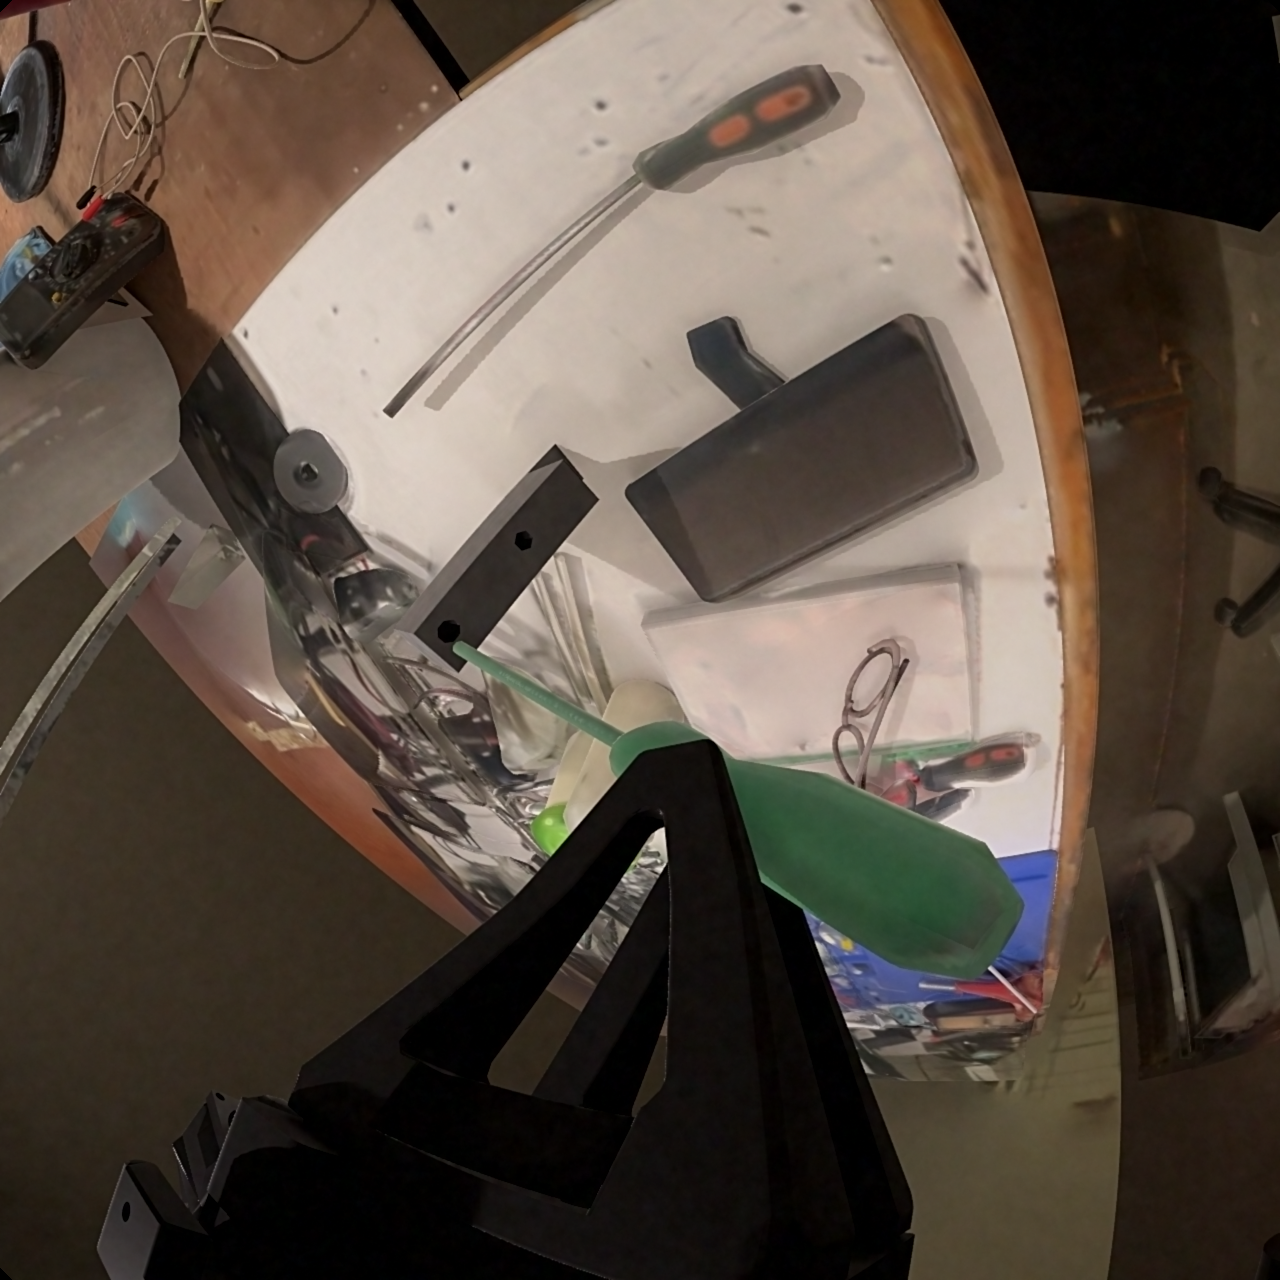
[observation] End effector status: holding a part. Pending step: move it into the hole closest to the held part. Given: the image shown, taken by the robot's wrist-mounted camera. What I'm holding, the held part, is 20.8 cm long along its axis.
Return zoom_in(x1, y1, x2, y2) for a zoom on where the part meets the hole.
zoom_in(410, 590, 510, 690)
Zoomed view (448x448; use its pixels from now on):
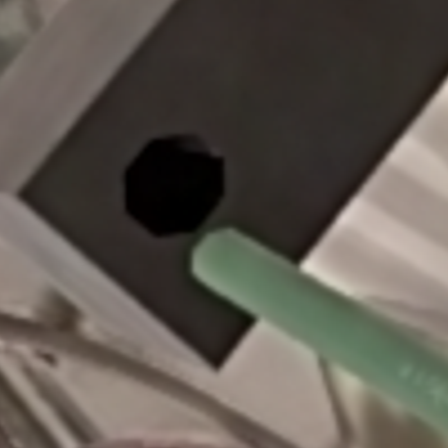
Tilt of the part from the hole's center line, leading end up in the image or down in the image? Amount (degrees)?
6° up
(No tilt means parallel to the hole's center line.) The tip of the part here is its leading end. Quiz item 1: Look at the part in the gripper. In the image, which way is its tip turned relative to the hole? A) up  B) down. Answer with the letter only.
A
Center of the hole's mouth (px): [174, 183]
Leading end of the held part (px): [219, 255]
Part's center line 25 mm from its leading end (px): [312, 314]
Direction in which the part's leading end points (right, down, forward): [-0.56, -0.18, 0.81]
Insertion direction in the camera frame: [-0.57, -0.07, 0.82]
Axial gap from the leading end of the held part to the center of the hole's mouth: 14.3 mm
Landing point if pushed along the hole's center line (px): [171, 243]
